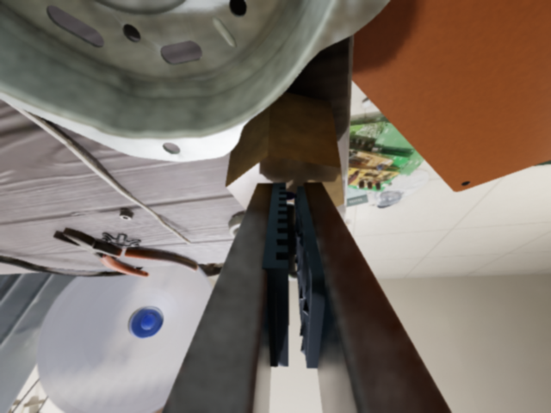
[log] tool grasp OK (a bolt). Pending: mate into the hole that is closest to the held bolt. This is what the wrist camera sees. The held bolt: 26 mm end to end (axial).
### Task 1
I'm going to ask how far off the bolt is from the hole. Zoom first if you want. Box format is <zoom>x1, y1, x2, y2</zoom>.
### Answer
<zoom>230, 180, 360, 310</zoom>
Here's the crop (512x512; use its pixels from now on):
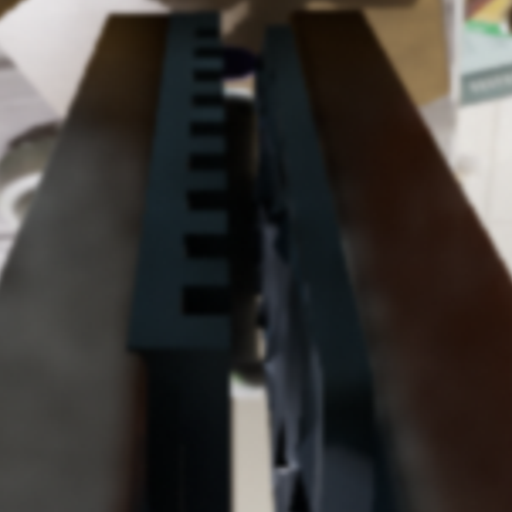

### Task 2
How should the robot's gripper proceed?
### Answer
Tilt the bolt's back end 20° to the near side, pivoting on its leading end. Then guide it straight in.

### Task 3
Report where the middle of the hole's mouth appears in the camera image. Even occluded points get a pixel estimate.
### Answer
(228, 64)

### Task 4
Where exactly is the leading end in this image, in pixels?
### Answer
(233, 91)

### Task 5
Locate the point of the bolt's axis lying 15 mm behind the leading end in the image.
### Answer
(234, 260)

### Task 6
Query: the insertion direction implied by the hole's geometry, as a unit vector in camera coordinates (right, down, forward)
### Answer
[0.02, -0.87, 0.50]

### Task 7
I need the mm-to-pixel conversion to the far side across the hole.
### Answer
5.9

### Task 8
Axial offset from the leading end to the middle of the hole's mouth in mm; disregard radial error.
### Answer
3.0 mm

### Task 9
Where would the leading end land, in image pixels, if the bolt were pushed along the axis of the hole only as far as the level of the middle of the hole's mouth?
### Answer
(232, 63)

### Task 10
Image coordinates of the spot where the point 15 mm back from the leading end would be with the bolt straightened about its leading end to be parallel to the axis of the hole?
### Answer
(234, 248)
